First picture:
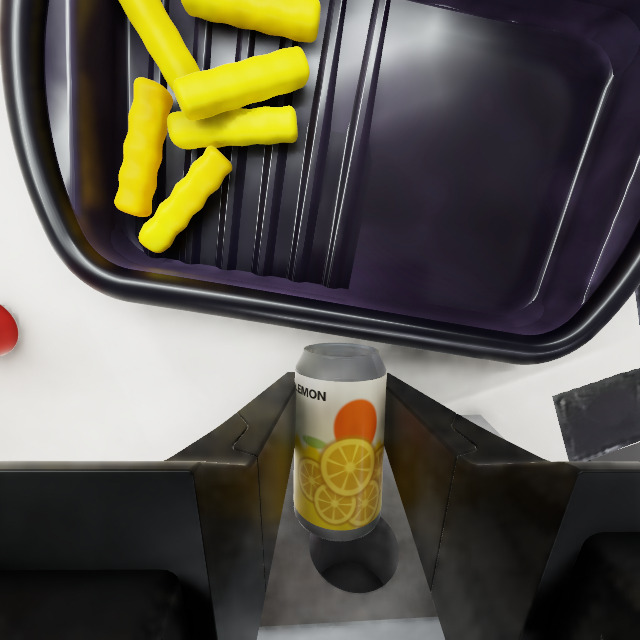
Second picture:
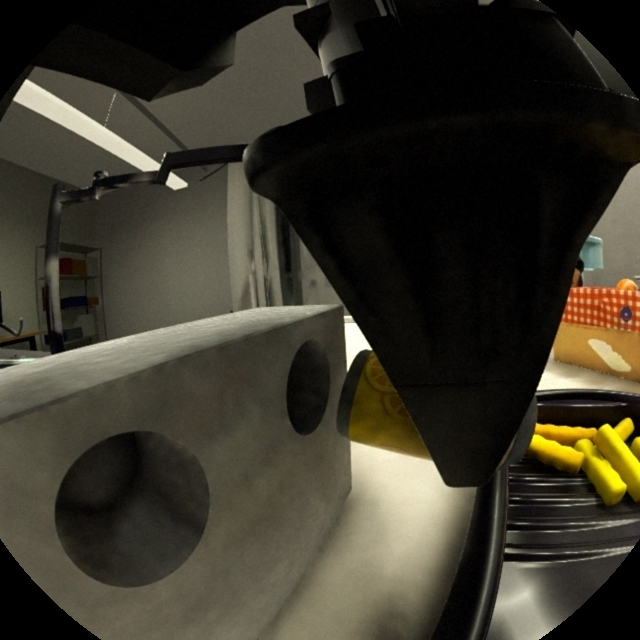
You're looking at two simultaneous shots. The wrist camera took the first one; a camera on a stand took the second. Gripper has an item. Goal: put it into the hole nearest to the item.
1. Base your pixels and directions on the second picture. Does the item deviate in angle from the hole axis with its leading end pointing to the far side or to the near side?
near side
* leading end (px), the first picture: (336, 508)
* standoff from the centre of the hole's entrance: 11.1 mm
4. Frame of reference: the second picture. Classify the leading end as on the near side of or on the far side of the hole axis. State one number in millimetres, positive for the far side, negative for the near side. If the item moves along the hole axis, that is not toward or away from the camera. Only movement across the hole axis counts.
6.1
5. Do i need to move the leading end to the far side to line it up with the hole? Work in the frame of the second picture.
no
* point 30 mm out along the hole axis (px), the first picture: (356, 465)
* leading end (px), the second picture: (352, 393)
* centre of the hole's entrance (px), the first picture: (353, 543)
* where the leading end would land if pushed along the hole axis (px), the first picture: (336, 535)
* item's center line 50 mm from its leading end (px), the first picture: (340, 357)
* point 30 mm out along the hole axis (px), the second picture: (413, 395)
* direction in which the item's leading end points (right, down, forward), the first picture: [-0.02, 1.00, 0.09]
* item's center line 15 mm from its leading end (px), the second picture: (400, 404)
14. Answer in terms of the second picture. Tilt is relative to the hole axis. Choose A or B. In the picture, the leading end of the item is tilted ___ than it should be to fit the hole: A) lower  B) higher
B
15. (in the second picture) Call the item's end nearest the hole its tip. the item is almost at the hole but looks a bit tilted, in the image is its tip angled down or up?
its tip is angled up.
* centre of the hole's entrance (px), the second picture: (311, 387)
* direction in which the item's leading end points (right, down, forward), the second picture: [-0.90, -0.16, 0.40]
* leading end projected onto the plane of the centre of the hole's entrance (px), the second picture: (319, 390)
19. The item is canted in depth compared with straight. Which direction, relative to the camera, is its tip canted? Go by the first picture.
Toward the camera
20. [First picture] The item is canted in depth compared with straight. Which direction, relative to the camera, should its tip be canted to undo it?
Away from the camera
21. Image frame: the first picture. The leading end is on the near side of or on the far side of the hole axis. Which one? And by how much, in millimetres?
far side, 2.1 mm
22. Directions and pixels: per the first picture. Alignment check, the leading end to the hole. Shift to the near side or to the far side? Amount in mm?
near side, 2.1 mm
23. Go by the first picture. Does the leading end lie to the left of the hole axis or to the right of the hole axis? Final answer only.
left
